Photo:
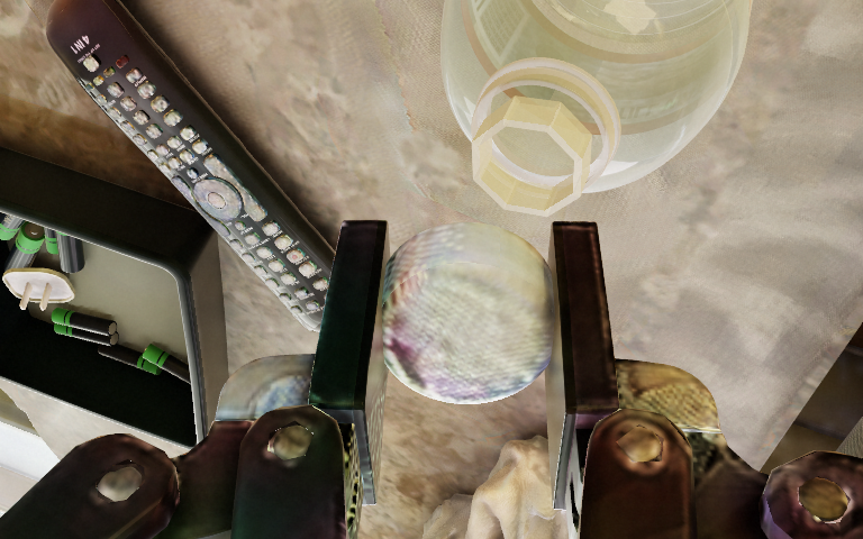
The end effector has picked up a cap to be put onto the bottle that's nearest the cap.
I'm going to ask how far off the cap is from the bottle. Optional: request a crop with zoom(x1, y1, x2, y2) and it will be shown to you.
zoom(310, 0, 730, 420)
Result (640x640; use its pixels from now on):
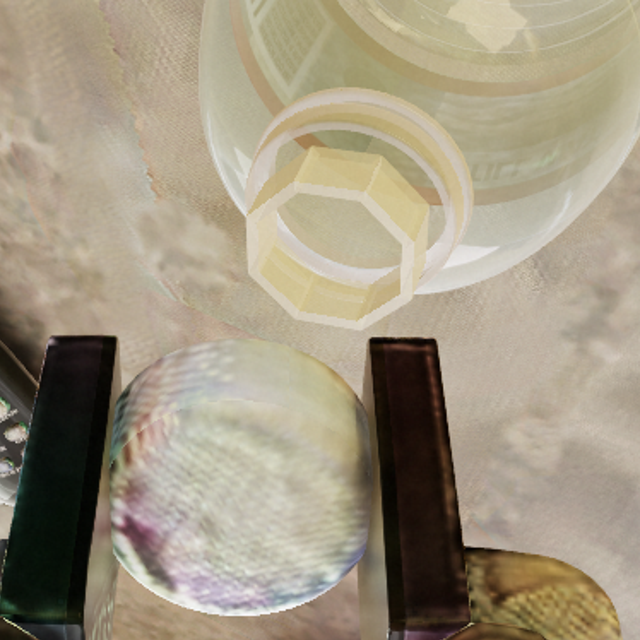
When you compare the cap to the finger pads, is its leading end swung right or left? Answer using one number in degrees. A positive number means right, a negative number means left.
0
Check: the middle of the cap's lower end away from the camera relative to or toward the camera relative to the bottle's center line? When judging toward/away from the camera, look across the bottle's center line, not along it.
toward
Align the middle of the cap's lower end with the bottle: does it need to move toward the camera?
no
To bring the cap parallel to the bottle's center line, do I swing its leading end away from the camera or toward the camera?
toward
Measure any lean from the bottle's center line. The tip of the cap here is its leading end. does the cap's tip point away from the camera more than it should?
yes
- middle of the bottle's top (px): (328, 258)
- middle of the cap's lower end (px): (238, 451)
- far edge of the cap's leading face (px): (201, 550)
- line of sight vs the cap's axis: 36°
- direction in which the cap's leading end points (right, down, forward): [0.04, -0.57, 0.82]
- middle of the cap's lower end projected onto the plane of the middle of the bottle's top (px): (332, 247)
